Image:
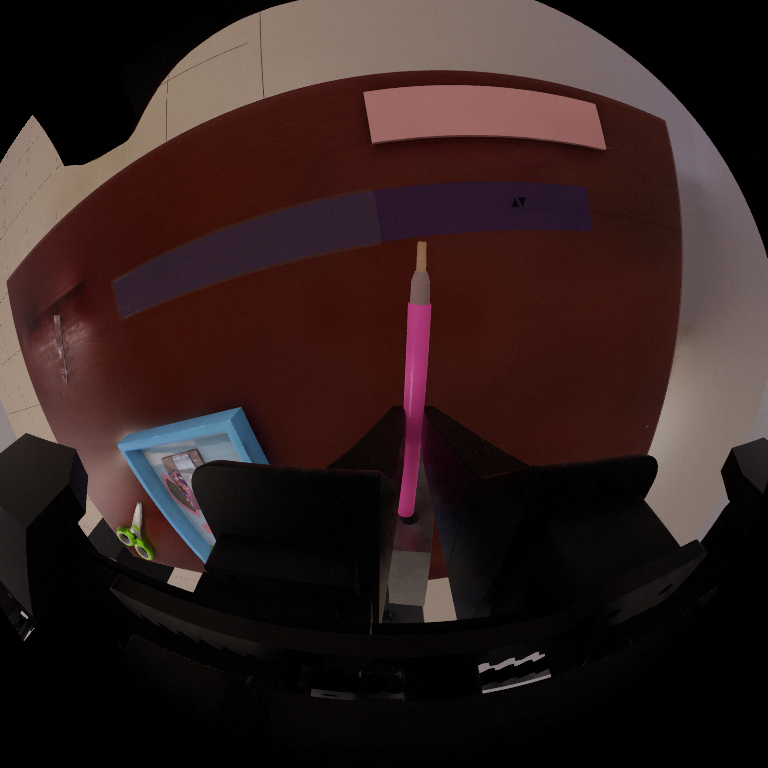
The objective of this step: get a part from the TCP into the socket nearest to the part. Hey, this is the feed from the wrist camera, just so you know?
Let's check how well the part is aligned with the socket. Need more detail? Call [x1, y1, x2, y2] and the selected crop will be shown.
[350, 450, 450, 550]
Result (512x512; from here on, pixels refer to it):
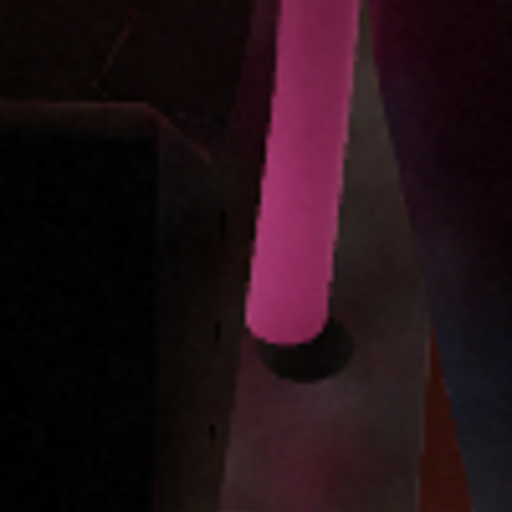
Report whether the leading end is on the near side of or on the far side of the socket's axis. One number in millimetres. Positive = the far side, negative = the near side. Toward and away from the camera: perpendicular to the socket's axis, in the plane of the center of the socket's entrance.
2
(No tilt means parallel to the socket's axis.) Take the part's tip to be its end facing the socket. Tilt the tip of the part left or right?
Right
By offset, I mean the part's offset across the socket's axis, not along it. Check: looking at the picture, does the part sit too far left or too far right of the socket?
Too far left
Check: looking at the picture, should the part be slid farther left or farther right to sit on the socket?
Farther right
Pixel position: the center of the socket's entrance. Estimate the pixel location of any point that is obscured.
(305, 347)
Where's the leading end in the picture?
(284, 314)
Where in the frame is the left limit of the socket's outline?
(257, 346)
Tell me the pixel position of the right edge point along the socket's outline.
(354, 346)
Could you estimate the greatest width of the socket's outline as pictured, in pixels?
96 px
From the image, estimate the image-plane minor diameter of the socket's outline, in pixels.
70 px
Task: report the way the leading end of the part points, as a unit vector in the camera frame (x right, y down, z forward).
[-0.02, 0.91, 0.41]
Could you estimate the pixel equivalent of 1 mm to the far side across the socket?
8.4
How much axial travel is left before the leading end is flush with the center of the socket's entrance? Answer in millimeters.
2 mm
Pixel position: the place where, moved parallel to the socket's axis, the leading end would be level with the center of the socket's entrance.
(284, 330)
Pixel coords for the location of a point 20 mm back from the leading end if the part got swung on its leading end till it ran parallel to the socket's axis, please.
(285, 145)
